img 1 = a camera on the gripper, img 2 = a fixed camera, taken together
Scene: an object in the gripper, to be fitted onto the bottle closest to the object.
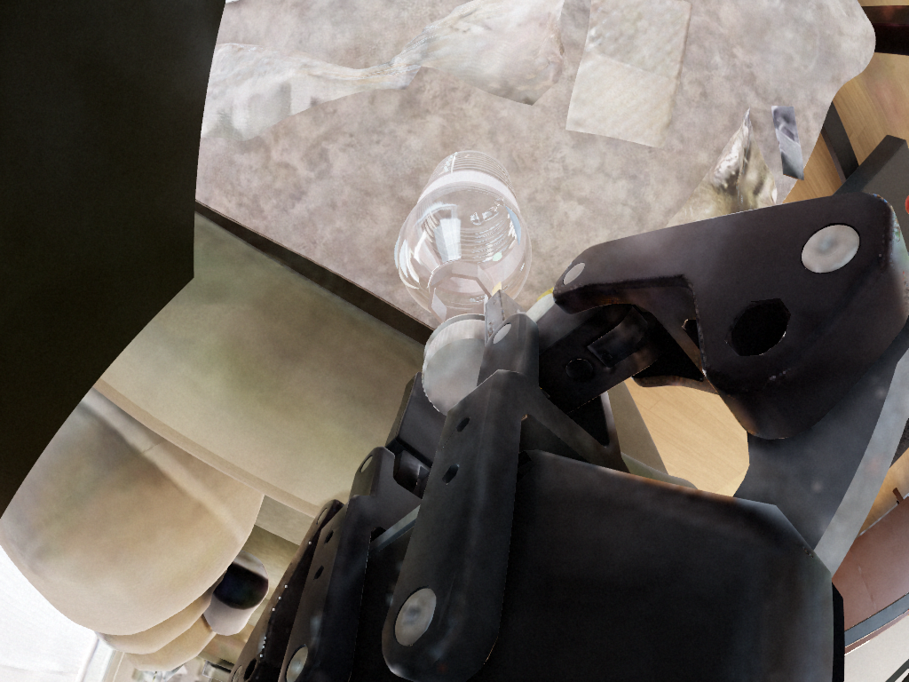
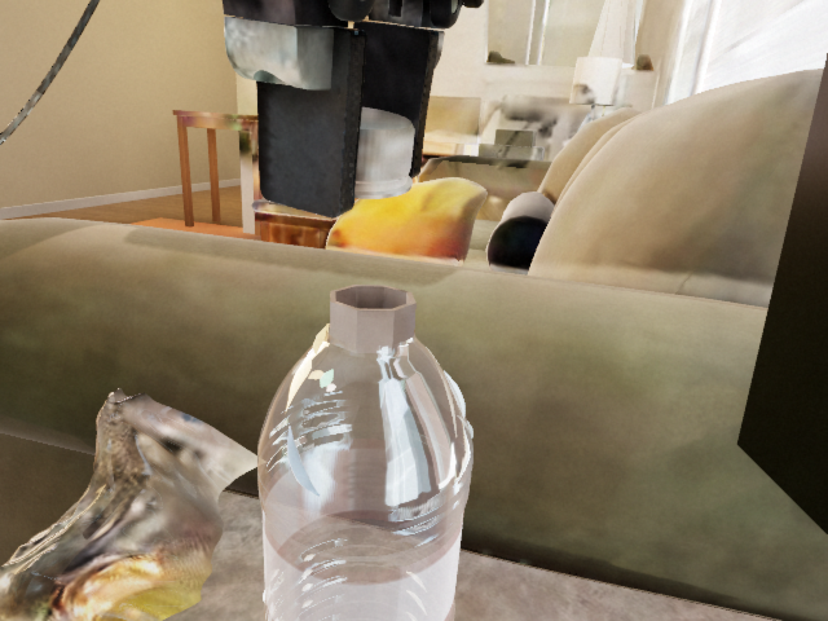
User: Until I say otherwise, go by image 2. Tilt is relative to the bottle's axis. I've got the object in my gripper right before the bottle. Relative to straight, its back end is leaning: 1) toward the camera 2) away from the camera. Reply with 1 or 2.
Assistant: 1

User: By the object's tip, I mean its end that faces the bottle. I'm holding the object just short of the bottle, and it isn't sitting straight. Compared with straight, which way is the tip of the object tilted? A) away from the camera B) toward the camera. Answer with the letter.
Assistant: A

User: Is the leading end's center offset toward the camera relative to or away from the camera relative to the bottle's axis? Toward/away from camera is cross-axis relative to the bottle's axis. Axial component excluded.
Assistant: Away

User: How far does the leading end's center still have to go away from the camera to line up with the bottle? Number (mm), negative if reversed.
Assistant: -2

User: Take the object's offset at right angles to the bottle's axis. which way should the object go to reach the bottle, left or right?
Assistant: right

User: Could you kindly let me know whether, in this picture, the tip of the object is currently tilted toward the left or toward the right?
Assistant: The tip is tilted toward the left.

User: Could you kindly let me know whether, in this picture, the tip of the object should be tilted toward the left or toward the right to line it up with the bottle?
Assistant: The tip should be tilted toward the right.
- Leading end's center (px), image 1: (472,359)
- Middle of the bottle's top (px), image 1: (459,302)
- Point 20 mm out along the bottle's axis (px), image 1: (456,331)
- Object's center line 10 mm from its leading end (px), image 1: (472,373)
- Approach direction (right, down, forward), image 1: [0.06, -0.55, 0.83]
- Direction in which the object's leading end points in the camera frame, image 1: [0.05, -0.37, 0.93]
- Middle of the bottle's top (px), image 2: (372,296)
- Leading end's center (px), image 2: (353,179)
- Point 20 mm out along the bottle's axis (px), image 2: (375,223)
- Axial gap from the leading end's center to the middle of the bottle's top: 31 mm
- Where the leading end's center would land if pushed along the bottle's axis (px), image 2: (350,293)
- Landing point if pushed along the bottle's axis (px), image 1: (474,311)
